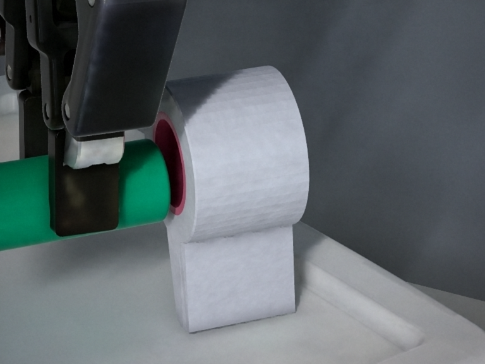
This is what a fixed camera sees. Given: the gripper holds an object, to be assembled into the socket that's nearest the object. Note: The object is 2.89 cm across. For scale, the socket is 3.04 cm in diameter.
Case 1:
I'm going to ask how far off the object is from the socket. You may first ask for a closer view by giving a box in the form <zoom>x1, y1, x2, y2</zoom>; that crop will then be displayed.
<zoom>0, 60, 280, 340</zoom>
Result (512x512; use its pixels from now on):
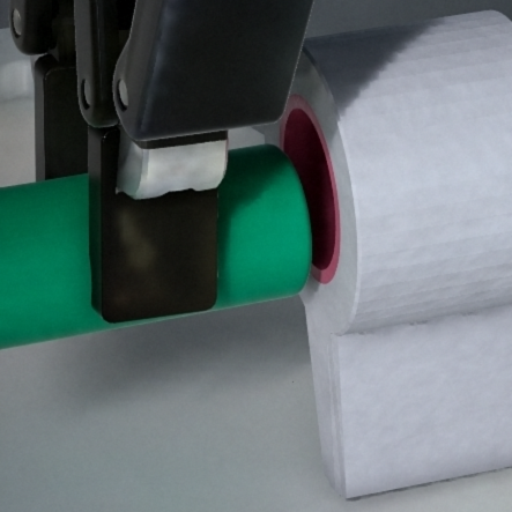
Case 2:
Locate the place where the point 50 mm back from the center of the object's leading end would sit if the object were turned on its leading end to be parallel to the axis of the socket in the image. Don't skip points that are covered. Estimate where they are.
(24, 263)
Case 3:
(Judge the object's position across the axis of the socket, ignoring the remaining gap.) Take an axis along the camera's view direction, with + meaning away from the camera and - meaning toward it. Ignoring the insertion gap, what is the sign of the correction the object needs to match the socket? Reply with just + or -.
-
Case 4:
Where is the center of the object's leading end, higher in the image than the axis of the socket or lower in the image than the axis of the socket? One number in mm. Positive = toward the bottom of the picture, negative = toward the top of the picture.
4.7
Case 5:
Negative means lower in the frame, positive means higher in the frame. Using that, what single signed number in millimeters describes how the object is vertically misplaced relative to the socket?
-4.7 mm
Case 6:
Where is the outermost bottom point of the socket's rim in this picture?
(322, 270)
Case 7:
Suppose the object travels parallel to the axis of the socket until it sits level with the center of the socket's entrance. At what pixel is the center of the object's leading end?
(307, 215)
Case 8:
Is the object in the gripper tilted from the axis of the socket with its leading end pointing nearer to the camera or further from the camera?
further
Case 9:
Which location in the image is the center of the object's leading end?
(285, 218)
